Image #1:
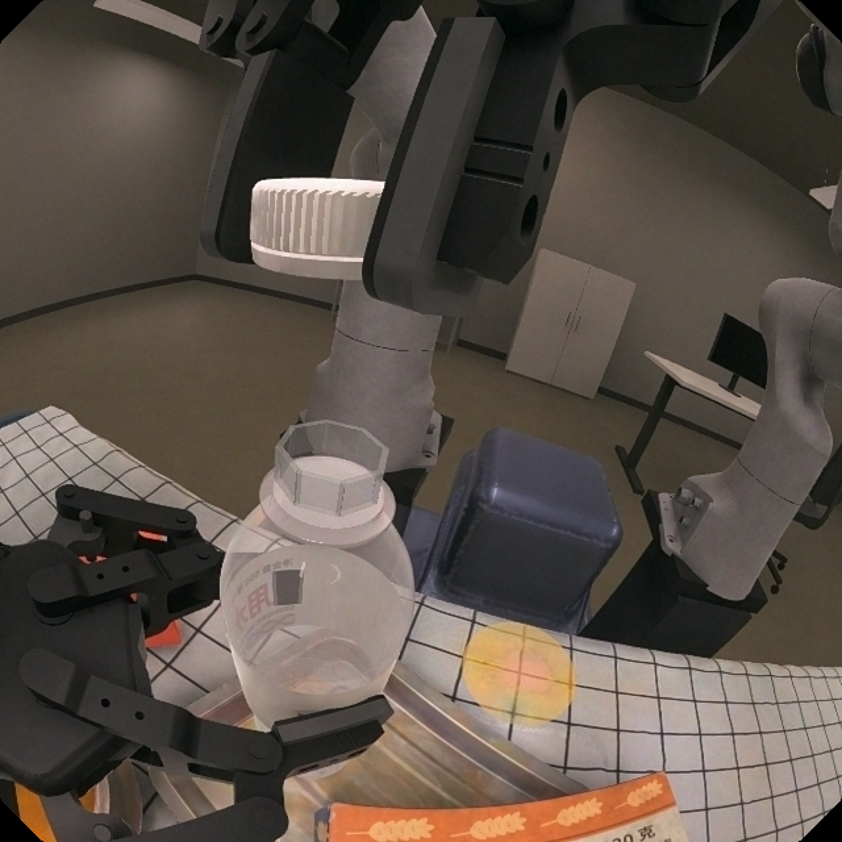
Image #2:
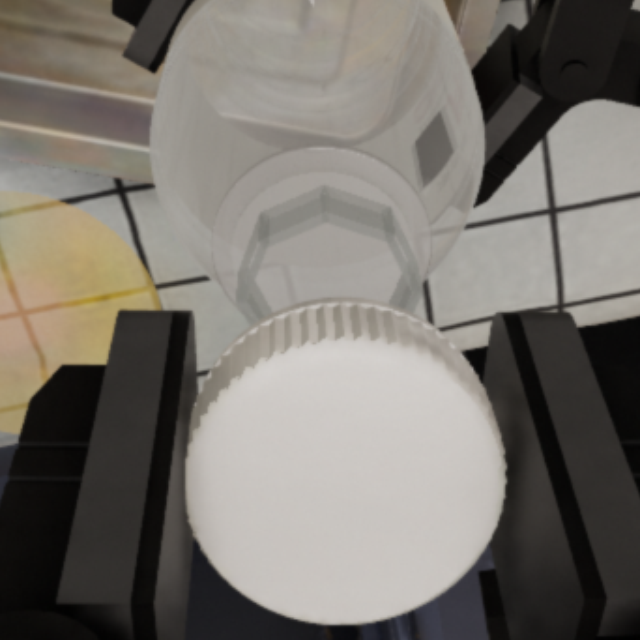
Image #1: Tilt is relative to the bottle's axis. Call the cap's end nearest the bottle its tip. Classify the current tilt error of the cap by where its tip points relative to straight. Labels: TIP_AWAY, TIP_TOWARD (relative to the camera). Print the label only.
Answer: TIP_AWAY
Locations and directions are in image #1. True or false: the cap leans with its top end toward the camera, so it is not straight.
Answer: True
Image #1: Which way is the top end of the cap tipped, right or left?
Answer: It's tipped left.
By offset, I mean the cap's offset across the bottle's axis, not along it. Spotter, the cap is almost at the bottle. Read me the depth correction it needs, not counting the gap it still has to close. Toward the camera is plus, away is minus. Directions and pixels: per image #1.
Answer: -5.3 mm
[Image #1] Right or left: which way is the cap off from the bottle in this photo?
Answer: It's off to the left.
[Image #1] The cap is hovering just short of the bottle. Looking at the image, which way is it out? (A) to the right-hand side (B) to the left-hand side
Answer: B
